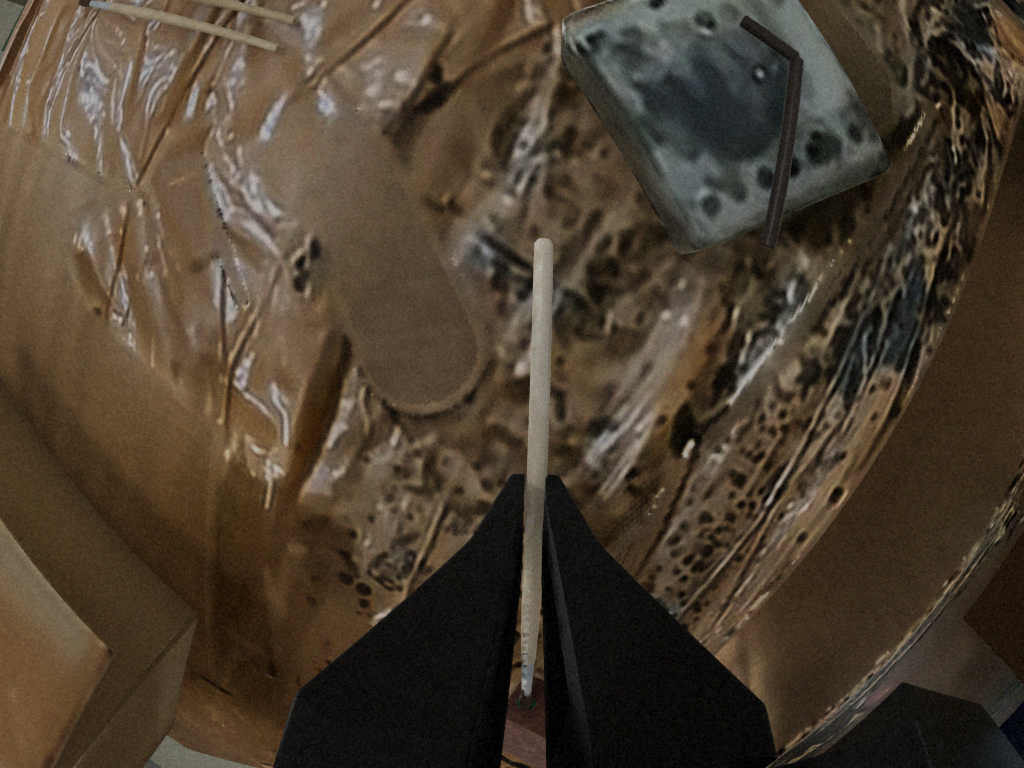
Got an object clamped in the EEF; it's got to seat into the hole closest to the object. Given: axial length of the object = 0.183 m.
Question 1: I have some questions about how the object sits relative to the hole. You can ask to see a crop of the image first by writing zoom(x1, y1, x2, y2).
zoom(490, 650, 590, 750)
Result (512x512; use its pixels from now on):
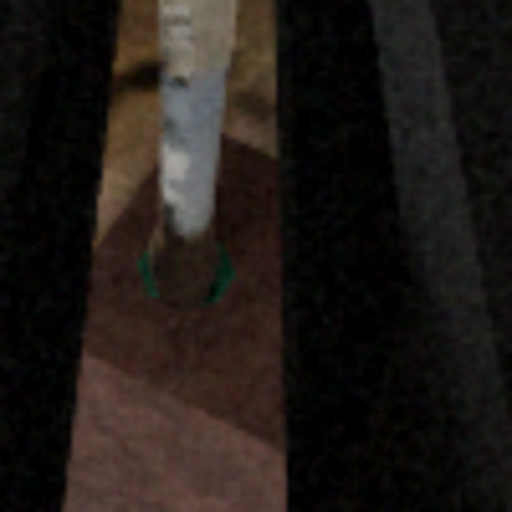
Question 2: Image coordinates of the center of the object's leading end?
(181, 291)
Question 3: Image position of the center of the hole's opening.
(186, 269)
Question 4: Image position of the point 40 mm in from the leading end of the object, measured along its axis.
(193, 82)
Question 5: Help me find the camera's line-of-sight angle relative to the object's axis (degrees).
23°
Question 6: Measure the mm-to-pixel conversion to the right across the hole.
12.0
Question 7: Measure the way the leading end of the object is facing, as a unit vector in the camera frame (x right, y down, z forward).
[0.00, 0.88, 0.47]
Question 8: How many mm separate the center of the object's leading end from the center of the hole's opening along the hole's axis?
1.5 mm
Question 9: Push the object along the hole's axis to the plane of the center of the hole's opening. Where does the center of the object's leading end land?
(180, 297)
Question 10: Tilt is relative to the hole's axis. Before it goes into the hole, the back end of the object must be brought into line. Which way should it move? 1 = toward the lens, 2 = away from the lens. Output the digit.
2
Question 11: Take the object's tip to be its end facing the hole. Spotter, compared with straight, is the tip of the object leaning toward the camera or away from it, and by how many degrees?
Away from the camera, 2°
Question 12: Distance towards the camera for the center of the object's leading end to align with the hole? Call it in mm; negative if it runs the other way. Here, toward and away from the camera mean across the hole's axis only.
-2.9
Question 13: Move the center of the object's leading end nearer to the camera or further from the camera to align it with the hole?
Further
